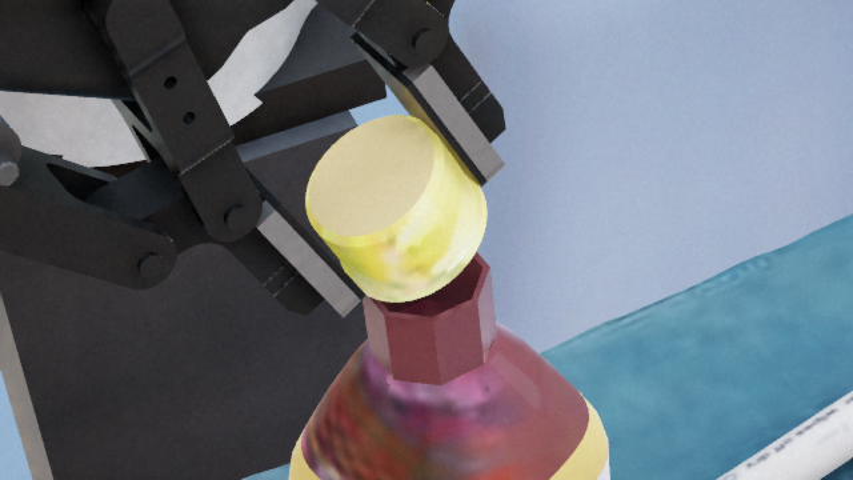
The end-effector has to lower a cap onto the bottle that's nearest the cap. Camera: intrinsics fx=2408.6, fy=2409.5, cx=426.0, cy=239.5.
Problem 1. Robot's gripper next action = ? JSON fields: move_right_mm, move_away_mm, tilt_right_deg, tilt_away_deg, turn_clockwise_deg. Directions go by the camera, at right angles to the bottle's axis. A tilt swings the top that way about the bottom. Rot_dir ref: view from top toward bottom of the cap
{"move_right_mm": 0.9, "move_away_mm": 0.1, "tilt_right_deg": 21, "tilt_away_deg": 12, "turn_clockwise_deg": 0}
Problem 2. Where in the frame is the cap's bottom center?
(415, 233)
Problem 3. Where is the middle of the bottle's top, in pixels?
(424, 276)
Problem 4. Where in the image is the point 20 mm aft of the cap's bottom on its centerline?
(375, 184)
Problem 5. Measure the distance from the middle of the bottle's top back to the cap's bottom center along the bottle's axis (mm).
12.5 mm
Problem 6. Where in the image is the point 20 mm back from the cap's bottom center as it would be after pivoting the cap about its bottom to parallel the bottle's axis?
(407, 161)
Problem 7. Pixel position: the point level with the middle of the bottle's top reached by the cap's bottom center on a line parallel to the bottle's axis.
(420, 276)
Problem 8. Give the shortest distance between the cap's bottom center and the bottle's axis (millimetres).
0.9 mm
